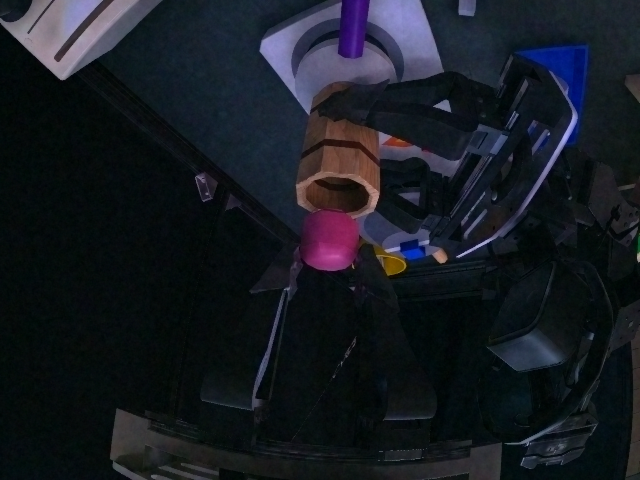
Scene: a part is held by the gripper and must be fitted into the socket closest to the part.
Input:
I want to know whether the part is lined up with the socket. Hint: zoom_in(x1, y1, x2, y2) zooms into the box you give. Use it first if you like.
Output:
zoom_in(260, 160, 390, 290)
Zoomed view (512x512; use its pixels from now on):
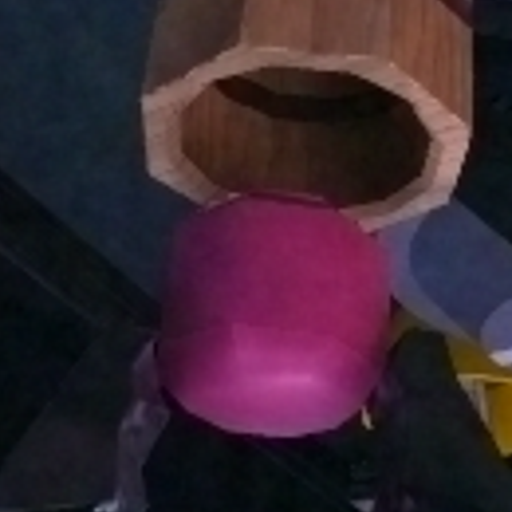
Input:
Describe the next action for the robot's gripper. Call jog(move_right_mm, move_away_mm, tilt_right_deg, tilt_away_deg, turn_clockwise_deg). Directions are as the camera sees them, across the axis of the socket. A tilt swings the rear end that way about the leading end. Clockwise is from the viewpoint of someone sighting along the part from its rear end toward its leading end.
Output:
jog(1.8, -2.4, 0, -1, 0)
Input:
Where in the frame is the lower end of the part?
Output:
(281, 228)
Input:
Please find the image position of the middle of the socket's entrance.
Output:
(302, 153)
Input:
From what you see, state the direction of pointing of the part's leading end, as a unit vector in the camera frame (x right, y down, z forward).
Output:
[0.10, -0.90, 0.43]
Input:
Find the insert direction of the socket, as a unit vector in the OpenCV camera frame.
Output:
[0.10, -0.89, 0.44]
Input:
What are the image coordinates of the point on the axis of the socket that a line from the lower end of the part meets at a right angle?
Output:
(296, 219)
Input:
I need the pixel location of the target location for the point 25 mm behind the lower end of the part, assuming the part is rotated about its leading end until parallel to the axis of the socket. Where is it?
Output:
(263, 408)
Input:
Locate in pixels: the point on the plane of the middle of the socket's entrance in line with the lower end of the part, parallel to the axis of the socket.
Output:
(287, 162)
